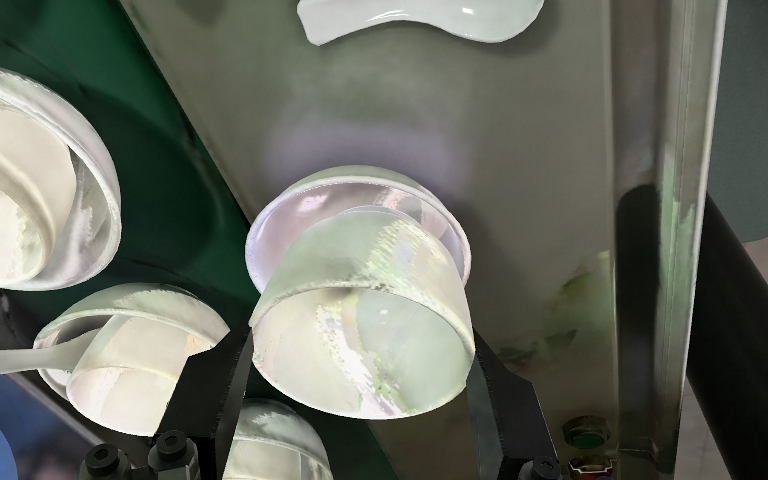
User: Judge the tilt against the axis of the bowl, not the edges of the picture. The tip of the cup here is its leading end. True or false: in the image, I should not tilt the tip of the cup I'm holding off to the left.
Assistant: False

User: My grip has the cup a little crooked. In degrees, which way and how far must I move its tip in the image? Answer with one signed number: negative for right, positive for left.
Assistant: 4°

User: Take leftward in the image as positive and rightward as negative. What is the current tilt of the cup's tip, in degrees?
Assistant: -4°

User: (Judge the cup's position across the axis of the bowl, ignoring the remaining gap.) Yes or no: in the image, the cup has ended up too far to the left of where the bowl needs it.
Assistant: No

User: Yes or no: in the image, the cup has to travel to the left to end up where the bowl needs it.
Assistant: Yes

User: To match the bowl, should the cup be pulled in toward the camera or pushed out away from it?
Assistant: Pushed out

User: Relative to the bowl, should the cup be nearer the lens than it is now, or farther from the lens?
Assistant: Farther
